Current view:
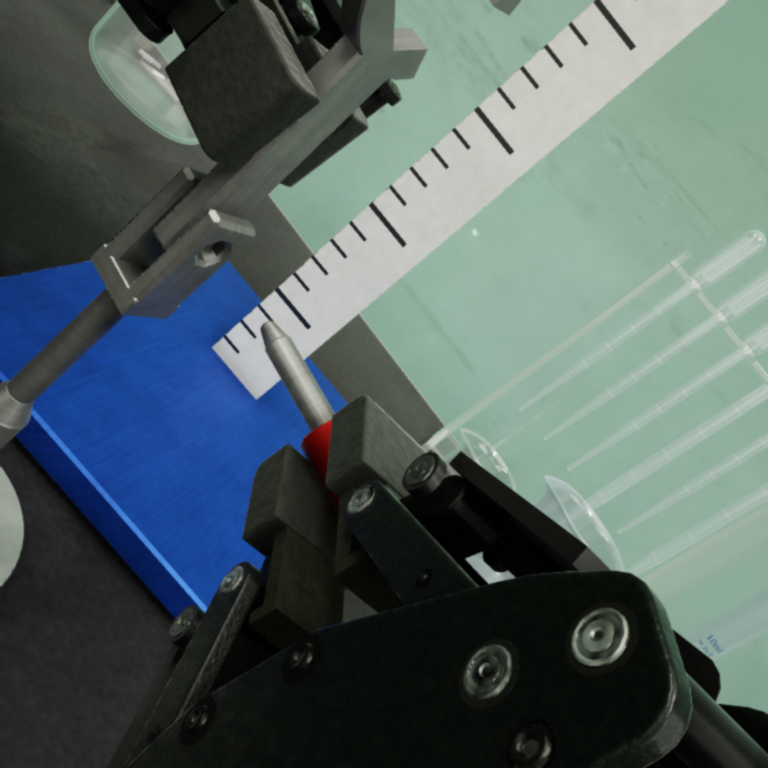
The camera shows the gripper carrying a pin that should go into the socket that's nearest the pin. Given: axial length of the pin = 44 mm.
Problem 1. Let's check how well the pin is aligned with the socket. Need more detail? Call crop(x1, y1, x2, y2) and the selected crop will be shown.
crop(120, 170, 420, 470)
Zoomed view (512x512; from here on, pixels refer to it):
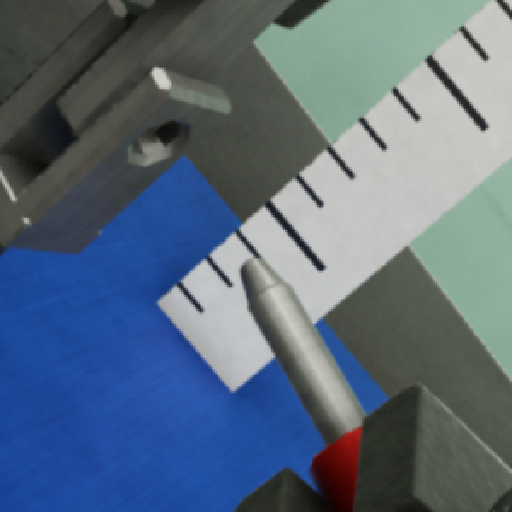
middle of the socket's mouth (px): (159, 142)
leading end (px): (249, 263)
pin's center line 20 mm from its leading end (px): (344, 427)
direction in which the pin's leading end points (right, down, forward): [-0.50, -0.83, 0.22]
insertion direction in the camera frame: [-0.51, -0.83, 0.23]
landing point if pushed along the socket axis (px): (180, 146)
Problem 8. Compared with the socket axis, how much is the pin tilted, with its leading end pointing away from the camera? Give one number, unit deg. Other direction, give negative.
0
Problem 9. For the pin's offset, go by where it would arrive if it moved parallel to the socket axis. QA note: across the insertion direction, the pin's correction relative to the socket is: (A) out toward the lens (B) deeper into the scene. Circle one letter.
A
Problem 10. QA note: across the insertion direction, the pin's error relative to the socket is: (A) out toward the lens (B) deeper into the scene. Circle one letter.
B
